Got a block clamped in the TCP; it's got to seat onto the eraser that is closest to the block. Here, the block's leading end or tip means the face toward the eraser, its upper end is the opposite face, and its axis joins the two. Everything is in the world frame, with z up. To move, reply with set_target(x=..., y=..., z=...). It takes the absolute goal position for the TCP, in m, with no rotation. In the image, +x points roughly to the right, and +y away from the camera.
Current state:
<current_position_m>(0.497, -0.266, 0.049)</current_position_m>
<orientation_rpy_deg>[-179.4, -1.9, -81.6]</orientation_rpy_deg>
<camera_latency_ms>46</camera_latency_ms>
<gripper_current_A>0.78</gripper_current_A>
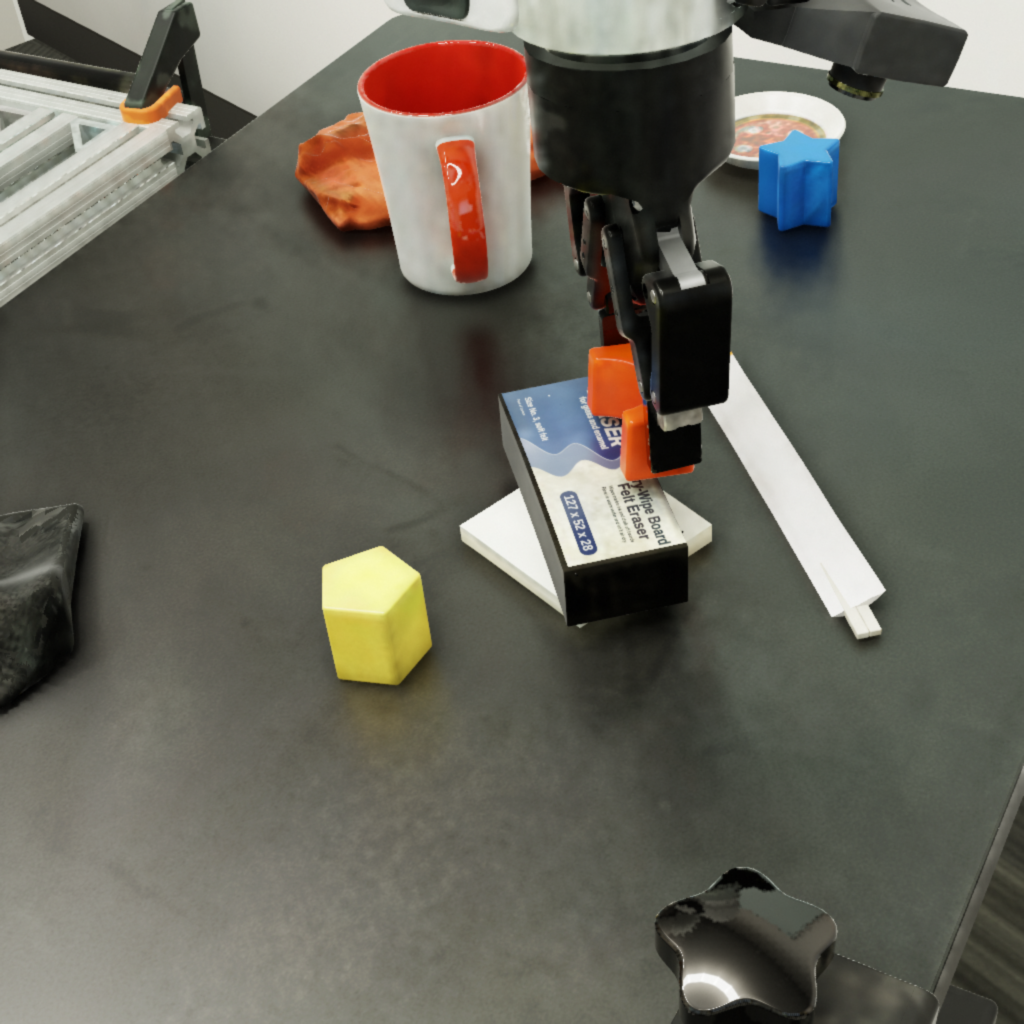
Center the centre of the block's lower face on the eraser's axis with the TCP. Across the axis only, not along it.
set_target(x=0.474, y=-0.273, z=0.049)
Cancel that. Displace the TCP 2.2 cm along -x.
set_target(x=0.475, y=-0.266, z=0.049)
